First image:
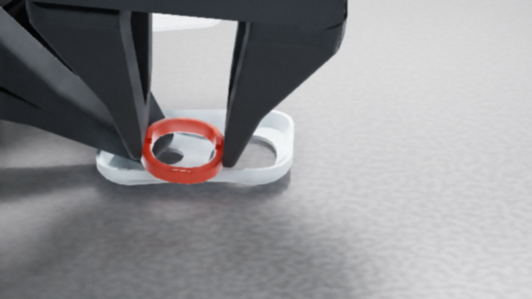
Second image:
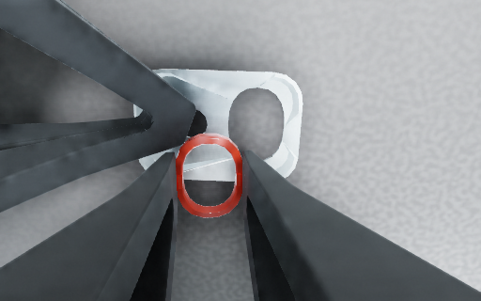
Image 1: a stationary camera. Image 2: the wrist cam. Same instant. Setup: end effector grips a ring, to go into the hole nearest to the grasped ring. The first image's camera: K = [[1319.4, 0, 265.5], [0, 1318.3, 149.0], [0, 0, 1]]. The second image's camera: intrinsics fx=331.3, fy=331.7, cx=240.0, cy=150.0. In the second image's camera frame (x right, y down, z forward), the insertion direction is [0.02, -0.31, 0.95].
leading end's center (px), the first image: (183, 155)
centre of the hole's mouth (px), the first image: (196, 140)
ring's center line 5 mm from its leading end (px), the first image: (184, 139)
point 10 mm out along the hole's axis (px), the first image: (194, 107)
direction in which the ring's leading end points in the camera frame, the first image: [-0.10, 0.85, 0.51]
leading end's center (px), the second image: (209, 174)
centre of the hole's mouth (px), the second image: (217, 128)
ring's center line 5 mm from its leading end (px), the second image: (209, 180)
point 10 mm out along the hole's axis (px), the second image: (214, 136)
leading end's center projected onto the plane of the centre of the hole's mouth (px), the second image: (210, 170)
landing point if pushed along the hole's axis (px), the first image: (183, 166)
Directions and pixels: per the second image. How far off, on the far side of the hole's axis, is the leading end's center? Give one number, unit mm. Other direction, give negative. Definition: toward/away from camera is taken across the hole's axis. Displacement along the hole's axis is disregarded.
15
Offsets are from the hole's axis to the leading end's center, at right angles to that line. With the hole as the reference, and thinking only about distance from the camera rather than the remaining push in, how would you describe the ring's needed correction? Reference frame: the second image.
Closer to the camera
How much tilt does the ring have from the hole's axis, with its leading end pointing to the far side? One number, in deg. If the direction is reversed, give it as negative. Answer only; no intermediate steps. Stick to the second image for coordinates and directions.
-0.3
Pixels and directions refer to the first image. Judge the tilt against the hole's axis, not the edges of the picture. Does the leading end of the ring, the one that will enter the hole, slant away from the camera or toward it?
away
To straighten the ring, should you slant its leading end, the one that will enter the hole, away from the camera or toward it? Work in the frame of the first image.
toward
